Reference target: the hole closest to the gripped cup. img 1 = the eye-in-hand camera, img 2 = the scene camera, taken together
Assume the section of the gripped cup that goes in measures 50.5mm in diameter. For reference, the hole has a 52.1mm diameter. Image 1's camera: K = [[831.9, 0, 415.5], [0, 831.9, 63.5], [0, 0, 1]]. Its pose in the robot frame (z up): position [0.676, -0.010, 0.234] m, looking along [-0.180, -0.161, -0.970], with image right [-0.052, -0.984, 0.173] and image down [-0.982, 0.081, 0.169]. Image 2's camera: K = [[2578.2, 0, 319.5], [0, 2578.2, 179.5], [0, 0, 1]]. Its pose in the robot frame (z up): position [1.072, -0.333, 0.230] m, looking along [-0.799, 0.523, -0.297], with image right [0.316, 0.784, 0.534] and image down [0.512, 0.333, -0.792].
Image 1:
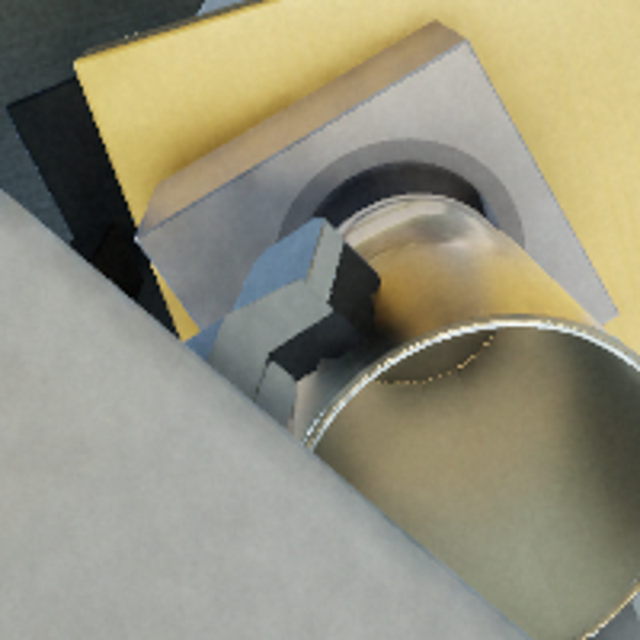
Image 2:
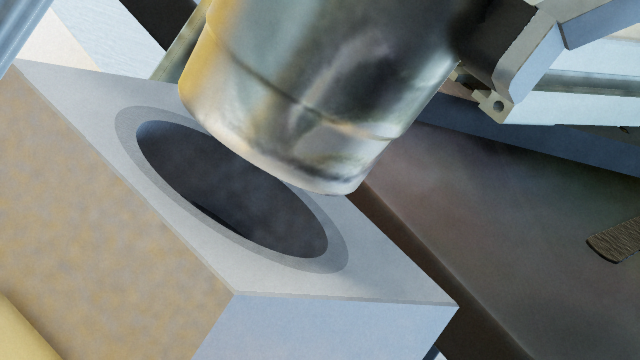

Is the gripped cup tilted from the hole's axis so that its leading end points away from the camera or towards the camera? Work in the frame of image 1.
towards

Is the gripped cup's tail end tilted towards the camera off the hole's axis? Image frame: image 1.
no
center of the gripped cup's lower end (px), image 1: (410, 287)
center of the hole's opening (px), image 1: (402, 262)
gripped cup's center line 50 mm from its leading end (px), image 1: (461, 421)
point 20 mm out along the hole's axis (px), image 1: (416, 297)
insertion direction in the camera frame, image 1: [-0.17, -0.17, 0.97]
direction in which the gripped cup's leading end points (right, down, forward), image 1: [-0.18, -0.21, 0.96]
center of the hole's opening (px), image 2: (232, 188)
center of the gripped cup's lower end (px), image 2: (263, 140)
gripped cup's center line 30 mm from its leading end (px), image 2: (330, 32)
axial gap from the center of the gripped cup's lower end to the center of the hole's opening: 14 mm
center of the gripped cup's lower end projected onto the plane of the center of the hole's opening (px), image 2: (233, 187)
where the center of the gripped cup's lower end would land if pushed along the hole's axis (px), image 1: (401, 264)

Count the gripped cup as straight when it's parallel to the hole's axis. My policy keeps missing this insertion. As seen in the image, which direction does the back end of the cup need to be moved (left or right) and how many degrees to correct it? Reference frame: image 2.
Right, 2 degrees

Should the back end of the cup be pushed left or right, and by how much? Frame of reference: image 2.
Right, 2°
